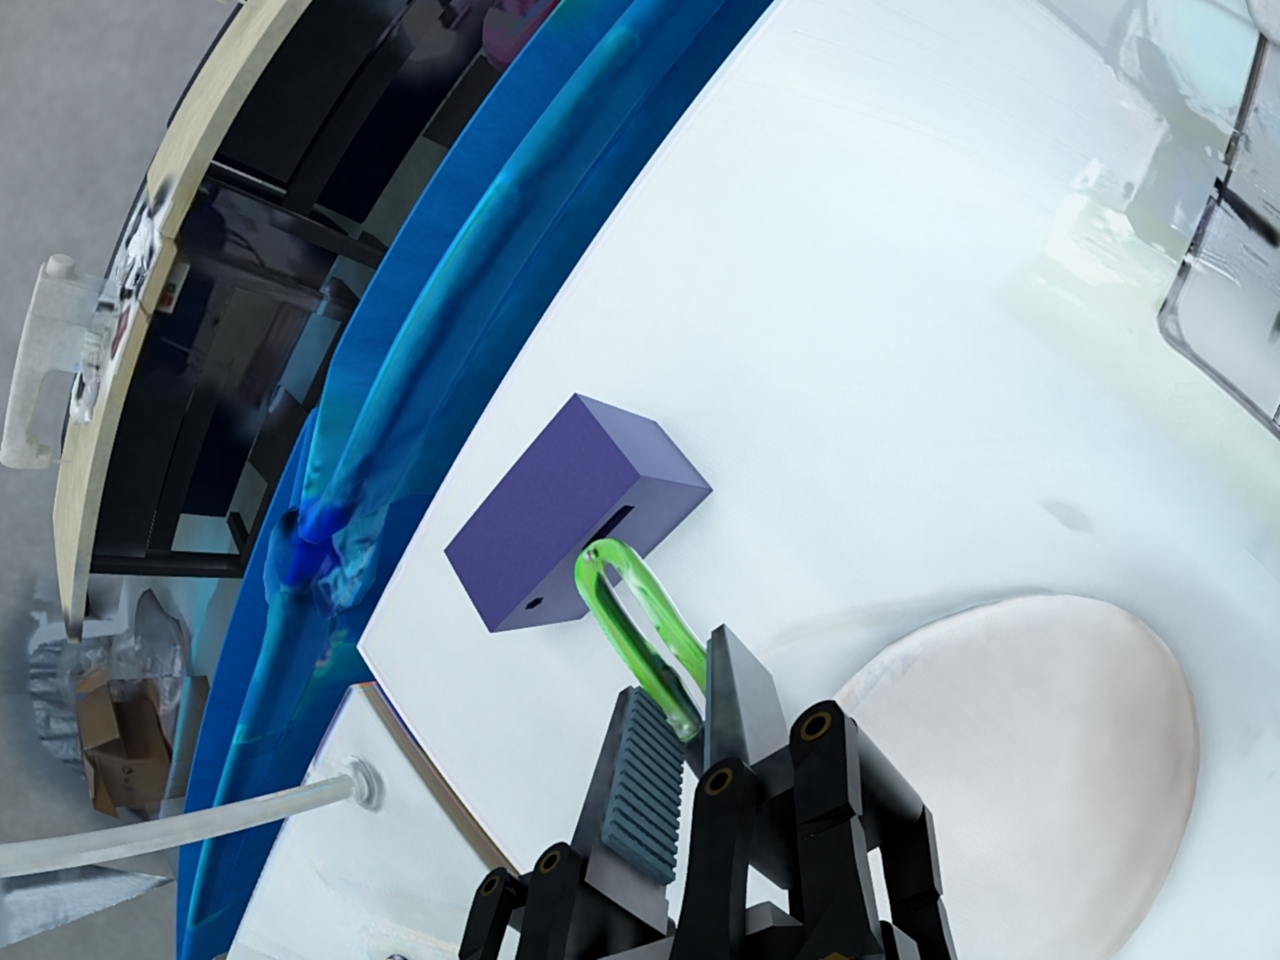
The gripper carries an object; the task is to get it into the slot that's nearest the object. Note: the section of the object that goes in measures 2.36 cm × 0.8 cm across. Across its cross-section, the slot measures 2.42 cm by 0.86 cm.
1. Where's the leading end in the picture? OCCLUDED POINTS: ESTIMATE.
[591, 548]
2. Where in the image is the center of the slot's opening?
[607, 528]
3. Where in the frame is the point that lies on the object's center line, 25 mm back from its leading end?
[631, 608]
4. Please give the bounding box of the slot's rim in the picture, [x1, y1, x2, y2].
[582, 505, 633, 551]
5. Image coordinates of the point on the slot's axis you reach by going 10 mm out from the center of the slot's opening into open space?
[622, 550]
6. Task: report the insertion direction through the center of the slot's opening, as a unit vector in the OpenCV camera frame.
[-0.56, -0.72, 0.40]
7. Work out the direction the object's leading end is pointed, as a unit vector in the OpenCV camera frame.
[-0.54, -0.71, 0.45]
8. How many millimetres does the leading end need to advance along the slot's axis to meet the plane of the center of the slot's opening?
6.3 mm
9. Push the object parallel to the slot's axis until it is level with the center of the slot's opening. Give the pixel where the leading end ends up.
[581, 533]
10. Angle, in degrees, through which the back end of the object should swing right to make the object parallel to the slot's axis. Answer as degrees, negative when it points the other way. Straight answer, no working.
1.3
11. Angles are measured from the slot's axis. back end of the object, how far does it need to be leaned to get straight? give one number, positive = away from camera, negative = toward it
+3.1°
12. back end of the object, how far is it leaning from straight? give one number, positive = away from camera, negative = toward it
-3.1°
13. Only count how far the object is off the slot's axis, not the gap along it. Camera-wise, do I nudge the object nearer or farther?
farther
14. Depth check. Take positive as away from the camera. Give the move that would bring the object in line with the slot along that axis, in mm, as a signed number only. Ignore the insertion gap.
+9.8
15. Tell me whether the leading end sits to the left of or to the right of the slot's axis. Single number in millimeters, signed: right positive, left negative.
-8.1
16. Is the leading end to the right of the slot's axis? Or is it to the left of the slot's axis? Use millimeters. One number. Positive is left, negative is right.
8.1
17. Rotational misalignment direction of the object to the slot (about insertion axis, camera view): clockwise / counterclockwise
clockwise
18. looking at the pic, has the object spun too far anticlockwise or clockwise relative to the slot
clockwise
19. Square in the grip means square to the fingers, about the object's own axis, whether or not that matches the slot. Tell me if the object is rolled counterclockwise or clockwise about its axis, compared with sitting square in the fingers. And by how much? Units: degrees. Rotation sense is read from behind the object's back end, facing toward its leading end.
8.0 deg clockwise
